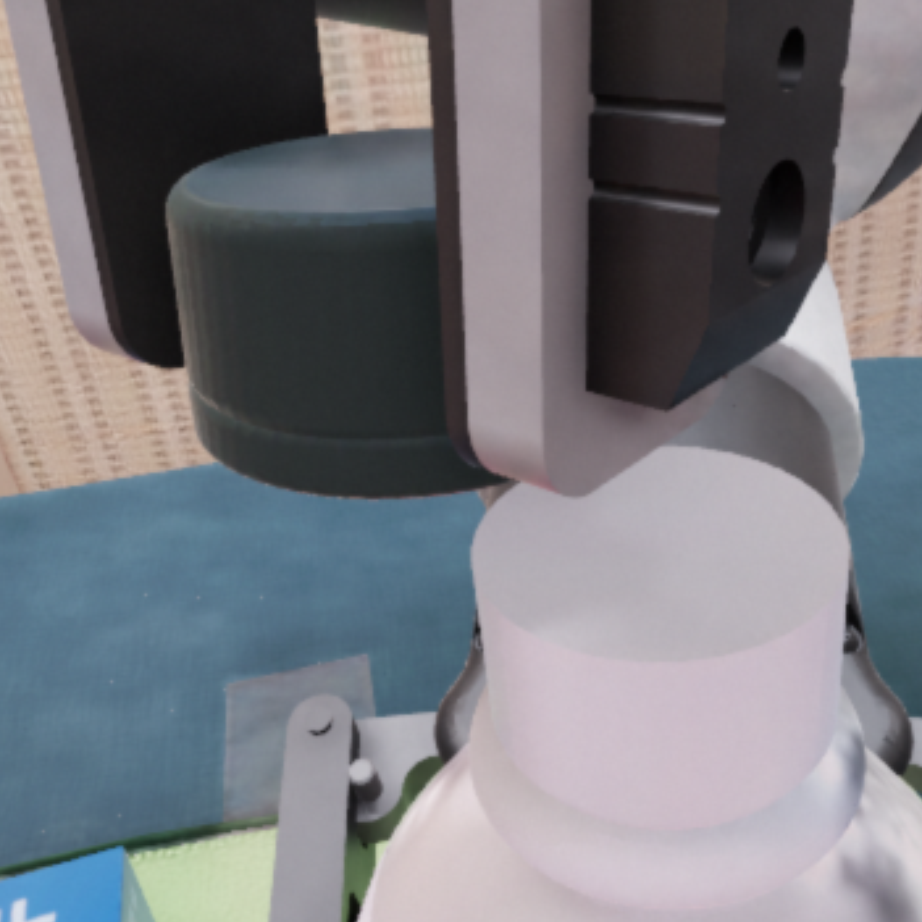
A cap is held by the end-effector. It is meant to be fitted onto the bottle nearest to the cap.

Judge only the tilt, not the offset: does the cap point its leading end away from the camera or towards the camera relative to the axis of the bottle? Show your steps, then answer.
Leading end at (413, 402)
10 mm back along its center line: (402, 272)
If it were straight, that would be at (395, 276)
The difference has a component of 3.5 px away from the camera
At about 5.11 px/mm, that's 3.5 / 5.11 = 0.7 mm
Its upper end leans asin(0.7 / 10) = 4° that way, so its leading end points towards the camera
Answer: towards
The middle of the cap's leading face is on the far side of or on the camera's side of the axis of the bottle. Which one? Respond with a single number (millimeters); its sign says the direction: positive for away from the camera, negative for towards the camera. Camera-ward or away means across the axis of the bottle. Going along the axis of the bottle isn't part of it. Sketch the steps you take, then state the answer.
Leading end at (413, 402), bottle at (655, 537)
Gap along the axis ≈ 9.3 mm
Pushed straight on, it lands at (428, 508)
Its miss has a component of 47.5 px away from the camera
Scale that way ≈ 7.26 px/mm
Offset = 47.5 / 7.26 = 6.5 mm
Answer: 6.5
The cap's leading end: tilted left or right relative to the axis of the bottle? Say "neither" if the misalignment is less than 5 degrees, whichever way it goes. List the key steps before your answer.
Leading end at (413, 402)
10 mm back along its center line: (402, 272)
If it were straight, that would be at (395, 276)
The difference has a component of 7.0 px right
At about 14.18 px/mm, that's 7.0 / 14.18 = 0.5 mm
Its upper end leans asin(0.5 / 10) = 3° that way, so its leading end points left
Answer: neither
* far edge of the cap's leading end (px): (423, 331)
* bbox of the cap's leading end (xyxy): [197, 331, 628, 503]
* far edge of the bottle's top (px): (632, 446)
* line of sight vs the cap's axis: 67 degrees
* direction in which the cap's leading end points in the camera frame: [0.05, 0.90, 0.43]
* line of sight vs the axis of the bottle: 56 degrees
